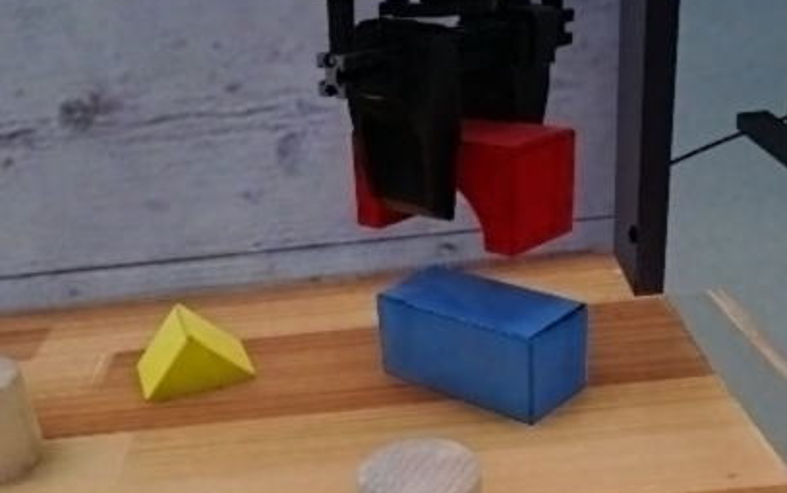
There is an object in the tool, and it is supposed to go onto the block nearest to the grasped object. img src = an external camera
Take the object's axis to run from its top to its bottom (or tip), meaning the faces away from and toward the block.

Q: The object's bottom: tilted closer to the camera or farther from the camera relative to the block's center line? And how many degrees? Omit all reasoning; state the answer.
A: closer, 4 deg
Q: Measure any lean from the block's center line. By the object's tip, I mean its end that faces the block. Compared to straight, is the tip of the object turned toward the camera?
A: Yes
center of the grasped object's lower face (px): (461, 228)
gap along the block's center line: 19.4 mm
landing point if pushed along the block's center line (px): (465, 287)
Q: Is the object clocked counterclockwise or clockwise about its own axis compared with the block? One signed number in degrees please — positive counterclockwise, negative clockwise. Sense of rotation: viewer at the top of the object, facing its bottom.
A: 0
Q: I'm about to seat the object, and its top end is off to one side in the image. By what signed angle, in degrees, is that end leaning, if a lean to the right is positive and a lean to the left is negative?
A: 2°
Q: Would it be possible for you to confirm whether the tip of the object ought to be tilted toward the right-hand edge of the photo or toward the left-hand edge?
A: It ought to be tilted toward the right-hand edge.
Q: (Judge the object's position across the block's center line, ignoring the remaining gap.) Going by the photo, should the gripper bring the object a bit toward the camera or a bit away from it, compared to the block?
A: A bit toward the camera, 8.5 mm.
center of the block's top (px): (478, 298)
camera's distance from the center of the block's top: 30.4 cm
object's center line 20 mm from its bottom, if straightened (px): (458, 162)
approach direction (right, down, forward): [0.10, 0.85, 0.52]
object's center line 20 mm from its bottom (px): (460, 160)
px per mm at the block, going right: 3.3
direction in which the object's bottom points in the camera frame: [0.07, 0.88, 0.47]
